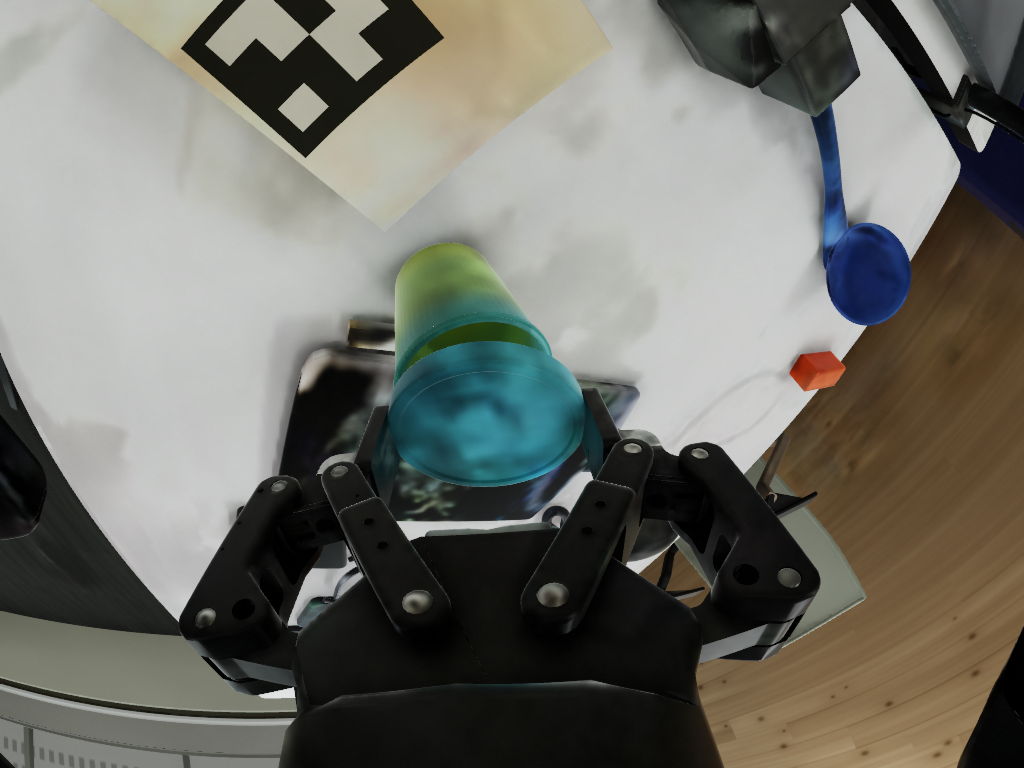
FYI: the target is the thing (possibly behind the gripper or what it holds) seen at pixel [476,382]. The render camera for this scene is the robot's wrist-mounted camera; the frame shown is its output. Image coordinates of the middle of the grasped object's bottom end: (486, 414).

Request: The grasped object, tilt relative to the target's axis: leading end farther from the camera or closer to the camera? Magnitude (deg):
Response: Farther, 3°

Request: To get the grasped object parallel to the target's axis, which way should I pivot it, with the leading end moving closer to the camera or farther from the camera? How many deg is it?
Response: Closer, 3°

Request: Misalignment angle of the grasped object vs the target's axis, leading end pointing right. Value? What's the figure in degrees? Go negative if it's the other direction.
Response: 12

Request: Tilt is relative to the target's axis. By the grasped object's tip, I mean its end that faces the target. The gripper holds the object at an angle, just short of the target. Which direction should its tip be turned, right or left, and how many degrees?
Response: Left, 12 degrees

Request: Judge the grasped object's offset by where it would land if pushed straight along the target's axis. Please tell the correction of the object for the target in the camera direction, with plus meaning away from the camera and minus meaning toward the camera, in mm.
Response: +2.8 mm

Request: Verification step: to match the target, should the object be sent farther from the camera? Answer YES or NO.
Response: YES

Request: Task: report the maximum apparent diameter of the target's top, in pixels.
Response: 163 px

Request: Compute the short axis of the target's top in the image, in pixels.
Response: 113 px

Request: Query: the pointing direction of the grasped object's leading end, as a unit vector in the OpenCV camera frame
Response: [-0.07, -0.71, 0.70]

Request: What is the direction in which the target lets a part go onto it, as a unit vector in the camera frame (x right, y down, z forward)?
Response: [-0.28, -0.69, 0.66]

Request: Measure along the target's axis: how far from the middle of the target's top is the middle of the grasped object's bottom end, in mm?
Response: 19.7 mm

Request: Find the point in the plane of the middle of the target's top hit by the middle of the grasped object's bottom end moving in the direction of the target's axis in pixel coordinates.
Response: (474, 378)

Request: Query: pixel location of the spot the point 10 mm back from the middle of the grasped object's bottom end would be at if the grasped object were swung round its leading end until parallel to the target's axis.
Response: (493, 435)
